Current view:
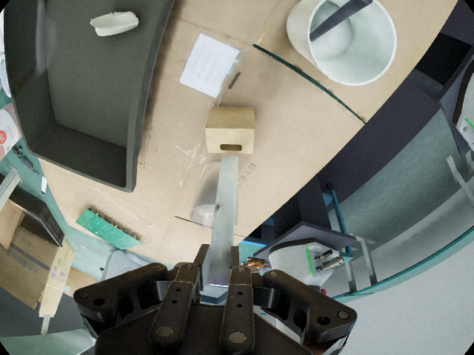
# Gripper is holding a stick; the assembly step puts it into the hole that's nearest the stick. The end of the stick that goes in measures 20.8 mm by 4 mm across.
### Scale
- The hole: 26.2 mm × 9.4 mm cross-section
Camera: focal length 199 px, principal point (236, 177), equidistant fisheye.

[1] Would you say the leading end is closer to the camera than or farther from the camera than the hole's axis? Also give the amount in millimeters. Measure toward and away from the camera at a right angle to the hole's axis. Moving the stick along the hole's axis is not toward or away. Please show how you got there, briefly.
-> Leading end at (229, 157), hole at (230, 147)
Gap along the axis ≈ 1.5 mm
Pushed straight in, it lands at (229, 156)
Its miss has a component of 8.8 px farther from the camera
Scale that way ≈ 0.64 px/mm
Offset = 8.8 / 0.64 = 13.8 mm
Answer: 13.8 mm farther

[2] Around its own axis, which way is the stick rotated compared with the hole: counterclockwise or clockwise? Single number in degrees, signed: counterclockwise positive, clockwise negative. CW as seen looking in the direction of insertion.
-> 6

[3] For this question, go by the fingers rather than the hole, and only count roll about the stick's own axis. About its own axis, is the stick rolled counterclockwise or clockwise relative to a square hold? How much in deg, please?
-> 7 degrees counterclockwise

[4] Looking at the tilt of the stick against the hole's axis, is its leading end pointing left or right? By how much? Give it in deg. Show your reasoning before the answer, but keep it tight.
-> Leading end at (229, 157)
50 mm back along its center line: (226, 188)
If it were straight, that would be at (226, 188)
The difference has a component of 0.1 px left
At about 0.96 px/mm, that's 0.1 / 0.96 = 0.1 mm
Its tail end leans asin(0.1 / 50) = 0° that way
Answer: 0 degrees

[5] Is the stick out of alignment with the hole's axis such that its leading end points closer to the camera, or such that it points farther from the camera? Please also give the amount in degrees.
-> 1 degree closer
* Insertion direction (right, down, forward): [0.04, -0.72, 0.69]
